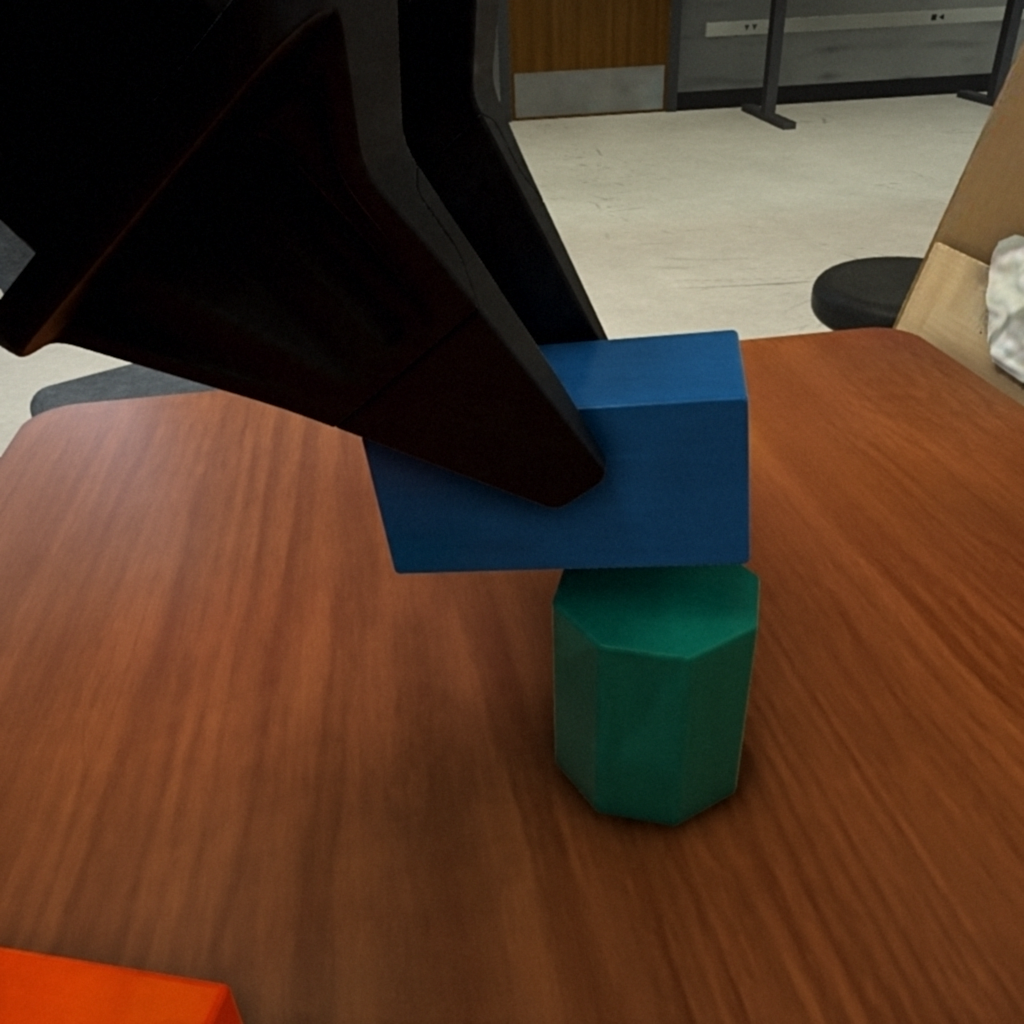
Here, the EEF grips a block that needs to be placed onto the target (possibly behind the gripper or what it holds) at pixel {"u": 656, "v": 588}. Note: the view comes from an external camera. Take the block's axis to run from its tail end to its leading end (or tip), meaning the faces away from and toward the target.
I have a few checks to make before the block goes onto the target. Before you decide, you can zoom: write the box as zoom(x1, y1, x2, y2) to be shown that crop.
zoom(270, 250, 860, 840)
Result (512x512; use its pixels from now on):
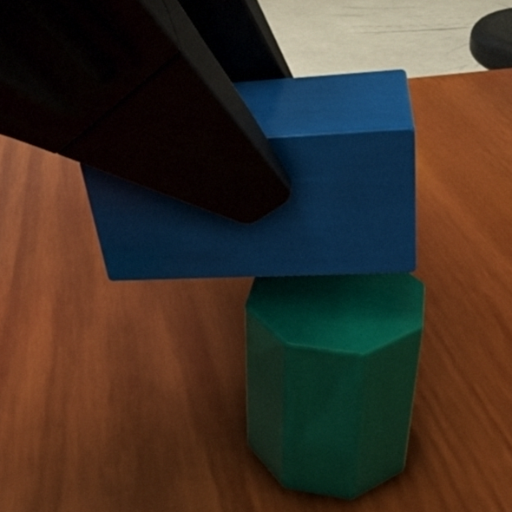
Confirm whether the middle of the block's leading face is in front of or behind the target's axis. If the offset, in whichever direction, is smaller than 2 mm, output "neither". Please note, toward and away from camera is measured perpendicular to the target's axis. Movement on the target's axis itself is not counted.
behind
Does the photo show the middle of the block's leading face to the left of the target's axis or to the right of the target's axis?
left
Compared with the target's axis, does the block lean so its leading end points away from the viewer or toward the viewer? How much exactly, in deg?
toward, 1.2°
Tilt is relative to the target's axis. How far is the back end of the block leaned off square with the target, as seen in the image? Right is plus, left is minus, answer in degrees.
-6.0°
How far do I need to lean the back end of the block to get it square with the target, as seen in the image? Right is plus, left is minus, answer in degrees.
6.0°
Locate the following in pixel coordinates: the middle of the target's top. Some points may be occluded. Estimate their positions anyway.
(335, 293)
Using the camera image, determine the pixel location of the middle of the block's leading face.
(263, 239)
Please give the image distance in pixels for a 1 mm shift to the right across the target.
5.0
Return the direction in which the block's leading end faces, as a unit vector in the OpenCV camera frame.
[0.14, 0.85, 0.50]
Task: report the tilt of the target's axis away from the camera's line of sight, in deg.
53.1°
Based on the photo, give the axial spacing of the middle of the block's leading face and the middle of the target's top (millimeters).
9.1 mm
